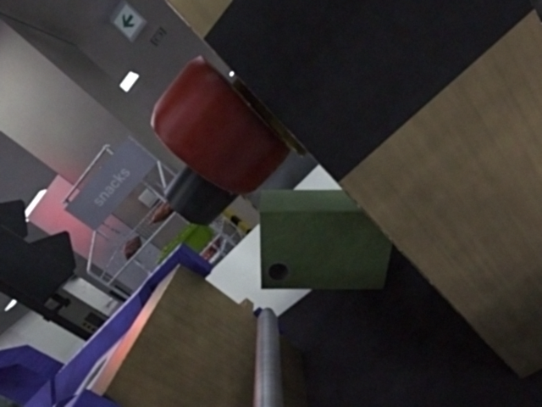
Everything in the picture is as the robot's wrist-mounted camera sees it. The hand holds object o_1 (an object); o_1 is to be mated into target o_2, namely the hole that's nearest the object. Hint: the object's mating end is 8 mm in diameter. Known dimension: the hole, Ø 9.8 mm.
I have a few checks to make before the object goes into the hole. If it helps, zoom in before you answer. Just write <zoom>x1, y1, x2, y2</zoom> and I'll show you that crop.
<zoom>170, 200, 330, 360</zoom>
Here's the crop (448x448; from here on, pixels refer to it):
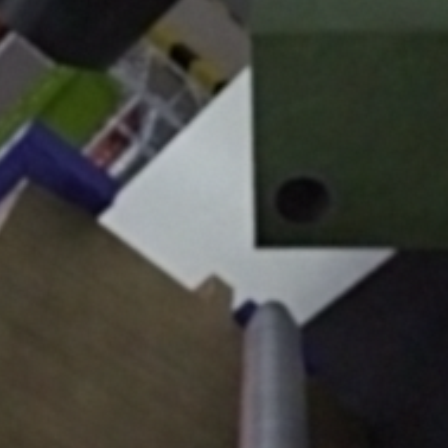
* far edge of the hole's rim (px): x=302, y=223
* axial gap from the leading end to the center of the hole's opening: 20.2 mm
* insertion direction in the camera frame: [-0.01, -0.35, 0.94]
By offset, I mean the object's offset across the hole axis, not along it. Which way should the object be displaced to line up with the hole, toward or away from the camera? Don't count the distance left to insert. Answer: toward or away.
toward
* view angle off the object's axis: 36 degrees
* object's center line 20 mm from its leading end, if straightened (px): x=271, y=441
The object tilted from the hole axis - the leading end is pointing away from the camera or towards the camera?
away
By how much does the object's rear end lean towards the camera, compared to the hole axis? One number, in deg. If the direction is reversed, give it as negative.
+9
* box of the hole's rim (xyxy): [274, 176, 330, 223]
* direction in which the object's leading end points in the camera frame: [-0.02, -0.21, 0.98]
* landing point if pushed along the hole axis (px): x=273, y=224
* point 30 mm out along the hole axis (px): x=310, y=340
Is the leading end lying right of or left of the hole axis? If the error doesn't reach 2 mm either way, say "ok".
left
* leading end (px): x=272, y=313
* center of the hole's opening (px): x=302, y=200
